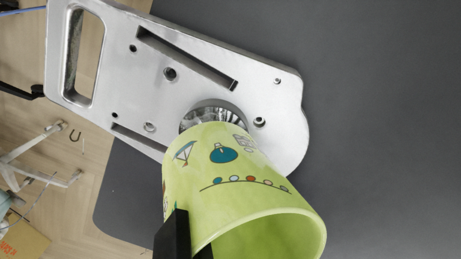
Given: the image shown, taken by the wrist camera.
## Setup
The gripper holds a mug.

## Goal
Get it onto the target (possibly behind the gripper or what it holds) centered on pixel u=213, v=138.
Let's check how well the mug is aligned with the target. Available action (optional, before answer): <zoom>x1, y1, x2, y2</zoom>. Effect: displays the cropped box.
<zoom>80, 19, 320, 259</zoom>
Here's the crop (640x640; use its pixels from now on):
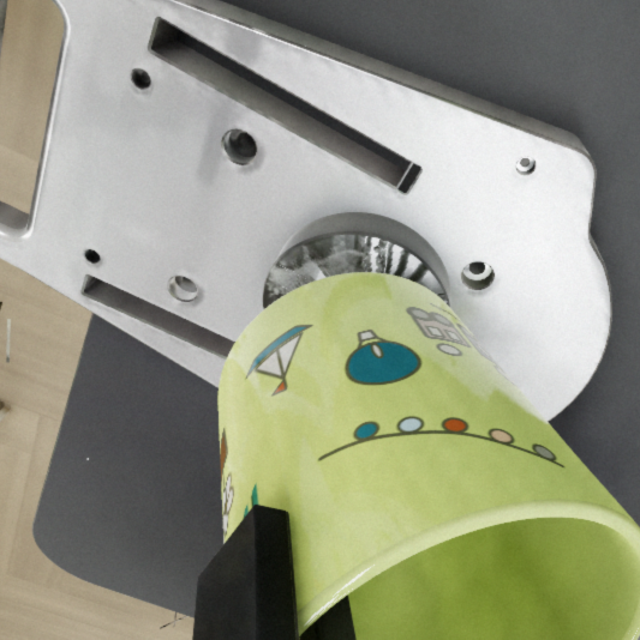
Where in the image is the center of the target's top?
(356, 318)
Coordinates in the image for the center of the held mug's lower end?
(350, 384)
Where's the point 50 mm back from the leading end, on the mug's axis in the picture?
(395, 496)
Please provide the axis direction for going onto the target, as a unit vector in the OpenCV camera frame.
[0.08, -0.55, 0.83]
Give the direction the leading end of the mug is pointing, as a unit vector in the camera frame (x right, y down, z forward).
[-0.31, -0.44, 0.84]
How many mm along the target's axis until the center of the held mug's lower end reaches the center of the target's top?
29.6 mm
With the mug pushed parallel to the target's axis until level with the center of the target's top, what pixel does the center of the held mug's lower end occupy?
(362, 331)
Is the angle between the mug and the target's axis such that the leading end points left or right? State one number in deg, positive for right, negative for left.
-21
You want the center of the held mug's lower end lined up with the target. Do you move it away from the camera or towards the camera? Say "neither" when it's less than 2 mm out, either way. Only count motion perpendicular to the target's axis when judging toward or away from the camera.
towards
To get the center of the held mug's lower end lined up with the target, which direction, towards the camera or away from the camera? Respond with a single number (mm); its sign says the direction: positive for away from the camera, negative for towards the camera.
-5.1
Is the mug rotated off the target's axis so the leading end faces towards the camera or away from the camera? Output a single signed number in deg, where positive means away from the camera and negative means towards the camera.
11
